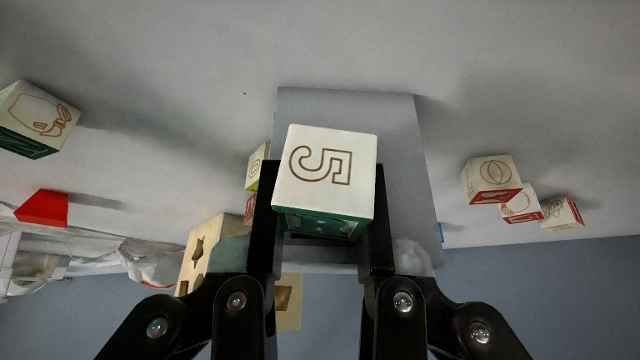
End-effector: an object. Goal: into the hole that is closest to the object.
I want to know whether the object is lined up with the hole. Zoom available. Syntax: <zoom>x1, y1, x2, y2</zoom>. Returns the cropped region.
<zoom>260, 110, 430, 280</zoom>
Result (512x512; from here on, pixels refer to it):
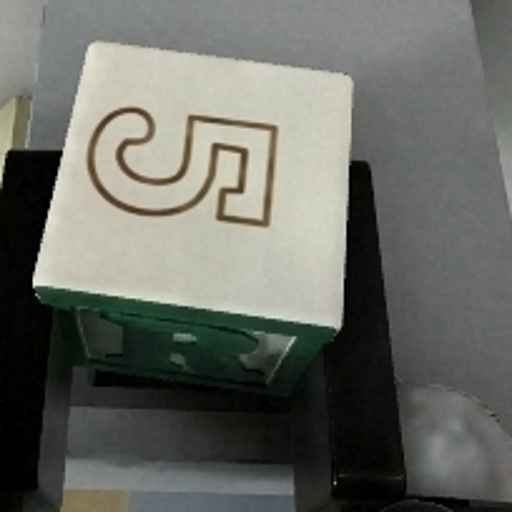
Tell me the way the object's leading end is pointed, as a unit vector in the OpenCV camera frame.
[-0.03, 0.44, 0.90]
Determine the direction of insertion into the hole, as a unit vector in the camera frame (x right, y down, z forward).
[-0.05, 0.44, 0.89]
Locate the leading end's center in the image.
(190, 275)
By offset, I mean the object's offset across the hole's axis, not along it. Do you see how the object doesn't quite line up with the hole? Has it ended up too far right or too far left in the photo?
It's ended up too far left.
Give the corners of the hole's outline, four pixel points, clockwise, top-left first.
(101, 186), (302, 194), (313, 393), (86, 386)
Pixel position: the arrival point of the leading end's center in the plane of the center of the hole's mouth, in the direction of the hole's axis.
(188, 288)
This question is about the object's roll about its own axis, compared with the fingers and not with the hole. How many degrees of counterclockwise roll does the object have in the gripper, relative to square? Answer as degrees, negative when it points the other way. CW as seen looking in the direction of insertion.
-7
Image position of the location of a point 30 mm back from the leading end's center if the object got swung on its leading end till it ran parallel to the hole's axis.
(207, 169)
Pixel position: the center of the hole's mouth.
(201, 284)
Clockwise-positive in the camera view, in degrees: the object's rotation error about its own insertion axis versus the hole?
7°
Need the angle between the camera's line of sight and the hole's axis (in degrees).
21 degrees
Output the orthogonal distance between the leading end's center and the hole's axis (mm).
2.1 mm
